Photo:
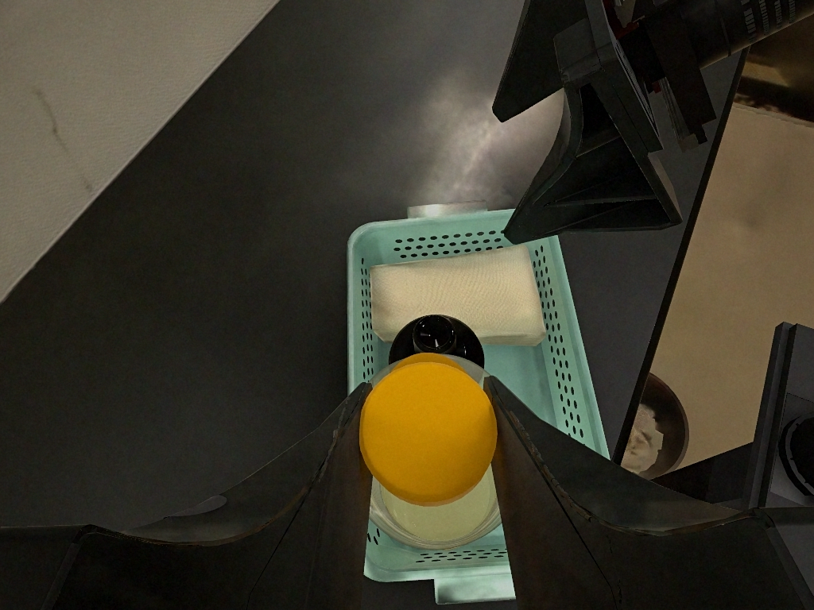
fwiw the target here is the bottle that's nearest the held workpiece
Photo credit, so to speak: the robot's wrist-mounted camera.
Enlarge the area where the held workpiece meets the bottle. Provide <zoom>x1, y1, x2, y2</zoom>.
<zoom>260, 230, 640, 610</zoom>
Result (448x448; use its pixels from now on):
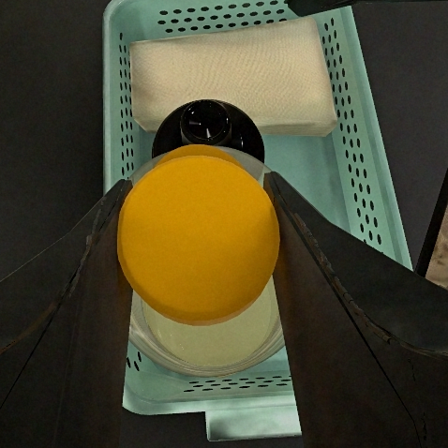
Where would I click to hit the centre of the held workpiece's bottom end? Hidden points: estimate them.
(199, 246)
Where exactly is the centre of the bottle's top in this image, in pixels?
(196, 192)
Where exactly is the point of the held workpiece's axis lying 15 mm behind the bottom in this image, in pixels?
(196, 231)
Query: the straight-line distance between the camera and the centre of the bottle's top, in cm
15.6 cm
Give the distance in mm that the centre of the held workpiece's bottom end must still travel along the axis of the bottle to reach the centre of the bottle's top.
18 mm
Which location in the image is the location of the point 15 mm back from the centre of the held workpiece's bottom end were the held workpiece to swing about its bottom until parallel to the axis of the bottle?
(196, 231)
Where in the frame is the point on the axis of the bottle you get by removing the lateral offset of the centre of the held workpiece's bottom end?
(193, 170)
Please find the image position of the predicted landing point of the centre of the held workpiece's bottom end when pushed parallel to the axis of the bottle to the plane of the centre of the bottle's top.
(201, 261)
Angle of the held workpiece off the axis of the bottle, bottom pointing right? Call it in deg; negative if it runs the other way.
0
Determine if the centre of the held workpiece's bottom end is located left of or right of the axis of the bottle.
Right
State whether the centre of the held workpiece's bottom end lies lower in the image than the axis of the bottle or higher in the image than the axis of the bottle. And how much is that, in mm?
Lower, 18 mm
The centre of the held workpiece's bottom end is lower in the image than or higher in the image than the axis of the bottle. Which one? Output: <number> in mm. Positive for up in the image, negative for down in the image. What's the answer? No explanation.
-18
